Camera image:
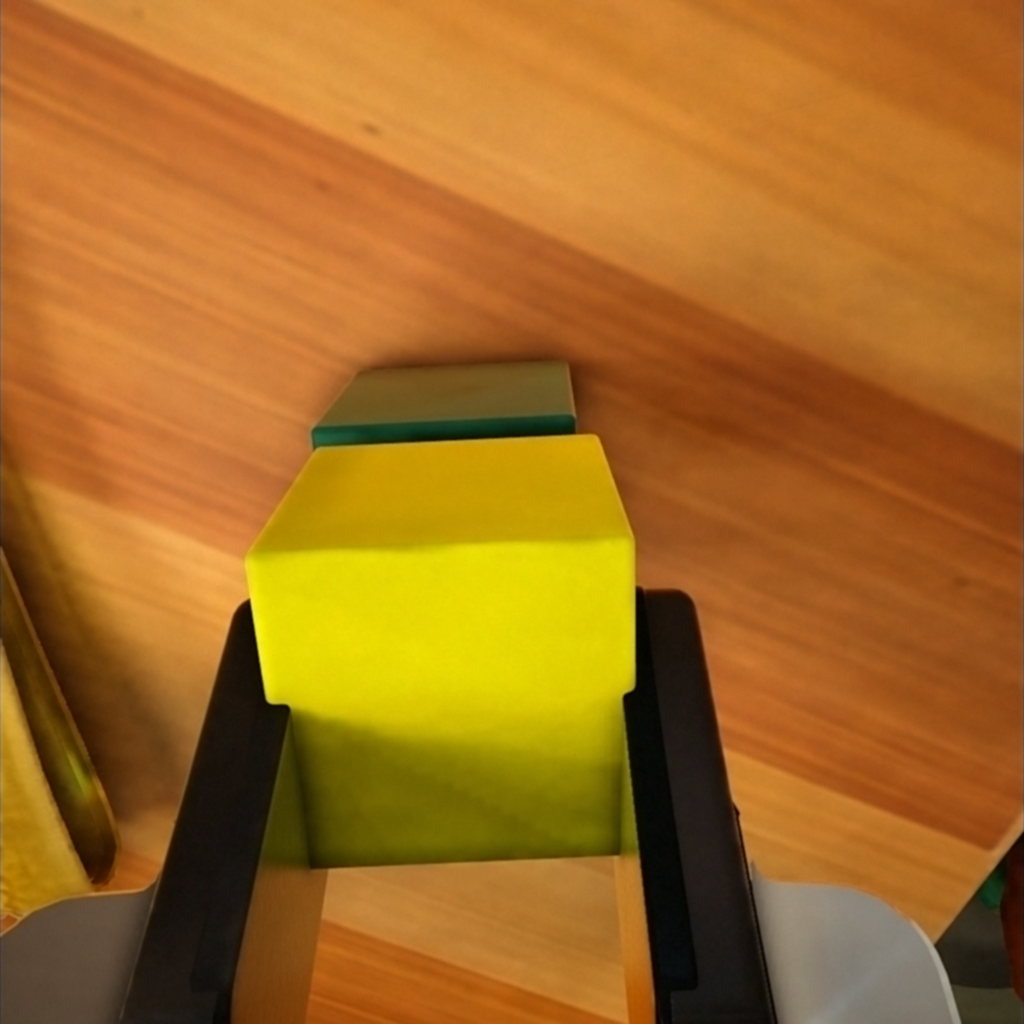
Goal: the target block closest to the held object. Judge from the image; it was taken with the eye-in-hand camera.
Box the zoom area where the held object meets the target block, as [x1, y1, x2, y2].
[200, 250, 820, 870]
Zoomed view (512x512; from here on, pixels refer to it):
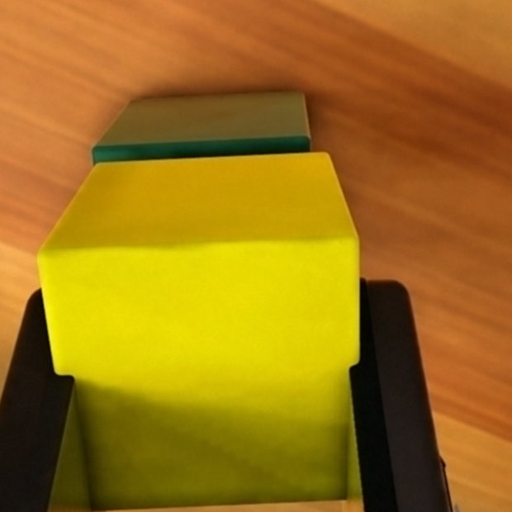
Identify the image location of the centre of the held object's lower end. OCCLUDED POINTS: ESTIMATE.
(219, 264)
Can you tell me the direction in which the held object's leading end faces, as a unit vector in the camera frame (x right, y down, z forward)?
[-0.01, -0.34, 0.94]
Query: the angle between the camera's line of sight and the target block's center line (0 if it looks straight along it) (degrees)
24°
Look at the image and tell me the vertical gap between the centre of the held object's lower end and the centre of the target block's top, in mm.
6.0 mm
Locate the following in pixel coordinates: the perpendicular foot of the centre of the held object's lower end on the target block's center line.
(204, 262)
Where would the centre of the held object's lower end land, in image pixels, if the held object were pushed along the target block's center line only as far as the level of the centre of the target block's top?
(222, 245)
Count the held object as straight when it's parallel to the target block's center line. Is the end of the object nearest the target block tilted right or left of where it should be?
left
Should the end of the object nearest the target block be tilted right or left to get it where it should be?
right
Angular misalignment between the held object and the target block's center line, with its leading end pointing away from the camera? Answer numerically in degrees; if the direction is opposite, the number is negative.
1
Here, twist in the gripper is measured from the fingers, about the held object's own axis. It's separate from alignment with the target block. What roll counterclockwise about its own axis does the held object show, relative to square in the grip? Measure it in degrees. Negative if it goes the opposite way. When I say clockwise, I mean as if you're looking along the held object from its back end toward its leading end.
1
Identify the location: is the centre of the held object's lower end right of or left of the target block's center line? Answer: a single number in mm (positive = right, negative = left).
1.9
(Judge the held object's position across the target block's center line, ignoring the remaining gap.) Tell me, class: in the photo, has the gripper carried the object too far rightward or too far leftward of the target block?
It has carried it too far rightward.
